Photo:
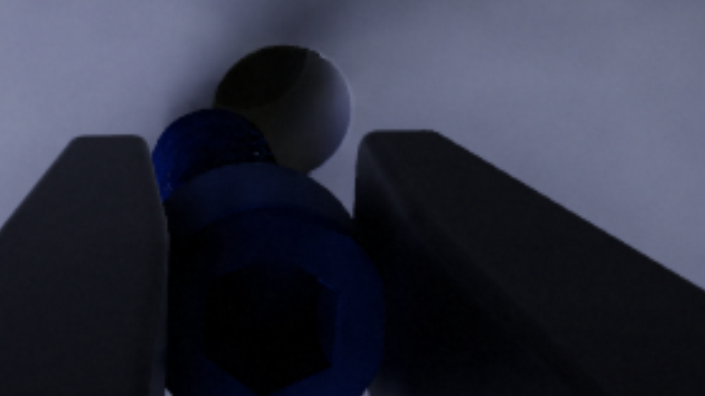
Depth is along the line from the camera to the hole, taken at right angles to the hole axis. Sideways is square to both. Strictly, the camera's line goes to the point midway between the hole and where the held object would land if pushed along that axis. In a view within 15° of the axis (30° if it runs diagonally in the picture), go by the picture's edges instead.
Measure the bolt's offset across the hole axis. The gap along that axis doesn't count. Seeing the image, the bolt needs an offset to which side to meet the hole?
The right

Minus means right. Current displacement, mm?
5.8 mm

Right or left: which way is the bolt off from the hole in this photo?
It's off to the left.

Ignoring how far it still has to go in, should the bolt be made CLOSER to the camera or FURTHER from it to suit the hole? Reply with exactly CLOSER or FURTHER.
CLOSER

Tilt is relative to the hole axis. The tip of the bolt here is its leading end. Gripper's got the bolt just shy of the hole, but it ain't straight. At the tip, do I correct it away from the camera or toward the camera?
Toward
